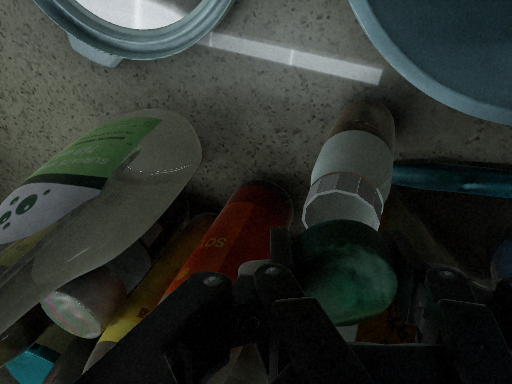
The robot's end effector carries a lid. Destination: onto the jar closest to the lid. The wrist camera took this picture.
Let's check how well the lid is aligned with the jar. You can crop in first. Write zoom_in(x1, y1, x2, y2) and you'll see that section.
zoom_in(260, 120, 440, 300)
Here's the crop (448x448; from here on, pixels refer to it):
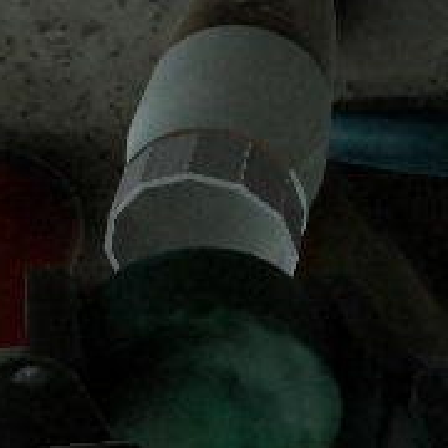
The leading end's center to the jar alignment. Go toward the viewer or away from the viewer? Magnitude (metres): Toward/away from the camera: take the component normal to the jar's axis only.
0.0027 m away
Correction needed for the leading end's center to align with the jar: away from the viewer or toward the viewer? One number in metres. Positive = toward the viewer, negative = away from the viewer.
-0.0027
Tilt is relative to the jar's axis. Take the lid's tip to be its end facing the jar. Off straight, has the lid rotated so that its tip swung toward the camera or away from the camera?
Away from the camera
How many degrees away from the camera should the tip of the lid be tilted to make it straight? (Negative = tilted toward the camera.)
-6°
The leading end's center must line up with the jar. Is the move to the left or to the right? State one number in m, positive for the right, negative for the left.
-0.0027
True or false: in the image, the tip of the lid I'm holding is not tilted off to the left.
False
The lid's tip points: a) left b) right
a
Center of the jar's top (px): (197, 253)
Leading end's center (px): (190, 348)
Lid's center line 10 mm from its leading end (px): (199, 391)
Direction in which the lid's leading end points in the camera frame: [0.02, -0.52, 0.85]
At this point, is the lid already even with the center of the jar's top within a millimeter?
No
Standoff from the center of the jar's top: 0.0276 m
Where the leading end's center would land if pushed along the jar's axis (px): (214, 245)
